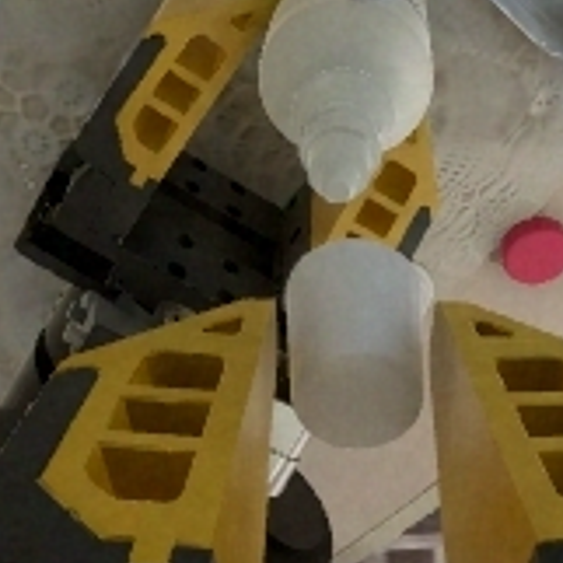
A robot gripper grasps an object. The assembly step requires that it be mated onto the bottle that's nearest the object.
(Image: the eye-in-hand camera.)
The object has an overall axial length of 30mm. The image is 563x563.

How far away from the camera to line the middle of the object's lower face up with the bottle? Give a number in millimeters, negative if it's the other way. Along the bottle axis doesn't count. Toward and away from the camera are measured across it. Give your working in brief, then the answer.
Leading end at (354, 297), bottle at (337, 192)
Gap along the axis ≈ 26.8 mm
Pushed straight on, it lands at (354, 211)
Its miss has a component of 18.6 px away from the camera
Scale that way ≈ 4.07 px/mm
Offset = 18.6 / 4.07 = 4.6 mm
So: -4.6

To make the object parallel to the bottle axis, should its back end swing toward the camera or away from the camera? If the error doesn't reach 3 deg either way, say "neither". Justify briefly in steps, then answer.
If it were straight, the object would be seen about 41° from end-on
It's seen about 33° from end-on
Its back end leans 41 - 33 = 8° toward the camera, so its leading end points away from the camera
So: away
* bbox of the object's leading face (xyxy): [285, 236, 423, 352]
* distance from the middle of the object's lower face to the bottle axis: 5.8 mm
